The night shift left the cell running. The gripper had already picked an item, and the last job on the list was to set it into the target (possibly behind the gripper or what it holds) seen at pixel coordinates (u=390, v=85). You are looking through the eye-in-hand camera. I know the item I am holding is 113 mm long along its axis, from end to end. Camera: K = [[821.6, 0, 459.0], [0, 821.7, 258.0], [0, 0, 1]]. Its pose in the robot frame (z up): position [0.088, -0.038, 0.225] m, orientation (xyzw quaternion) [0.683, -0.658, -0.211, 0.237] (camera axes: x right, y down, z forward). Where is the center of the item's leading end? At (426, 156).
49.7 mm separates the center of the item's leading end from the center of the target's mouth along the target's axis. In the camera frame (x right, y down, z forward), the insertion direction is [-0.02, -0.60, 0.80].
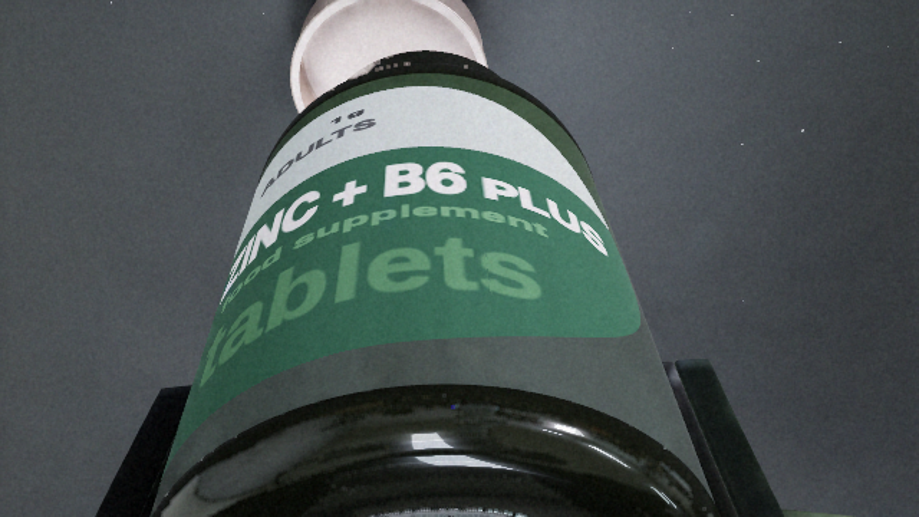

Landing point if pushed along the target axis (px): (427, 62)
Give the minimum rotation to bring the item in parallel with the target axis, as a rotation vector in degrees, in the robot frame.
[-1, -3, 0]
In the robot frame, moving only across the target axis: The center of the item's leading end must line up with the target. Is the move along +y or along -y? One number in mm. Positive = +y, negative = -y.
9.9
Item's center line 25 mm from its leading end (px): (427, 214)
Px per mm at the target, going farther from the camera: 3.4
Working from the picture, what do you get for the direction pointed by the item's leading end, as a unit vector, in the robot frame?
[-0.05, 0.02, -1.00]
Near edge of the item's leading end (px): (433, 49)
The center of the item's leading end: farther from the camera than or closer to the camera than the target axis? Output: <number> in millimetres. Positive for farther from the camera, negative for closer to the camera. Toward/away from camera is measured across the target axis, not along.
-7.5
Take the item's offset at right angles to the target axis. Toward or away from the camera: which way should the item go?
Away from the camera
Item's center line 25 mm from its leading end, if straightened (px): (425, 220)
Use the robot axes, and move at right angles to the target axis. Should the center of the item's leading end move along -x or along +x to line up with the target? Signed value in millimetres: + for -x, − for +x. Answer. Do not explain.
7.1
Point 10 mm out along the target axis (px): (388, 102)
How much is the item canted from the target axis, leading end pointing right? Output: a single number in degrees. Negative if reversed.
-1
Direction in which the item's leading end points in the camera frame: [-0.04, -0.56, 0.83]
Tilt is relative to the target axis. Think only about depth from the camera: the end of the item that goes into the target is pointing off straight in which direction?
Away from the camera
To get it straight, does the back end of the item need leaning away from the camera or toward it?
Away from the camera
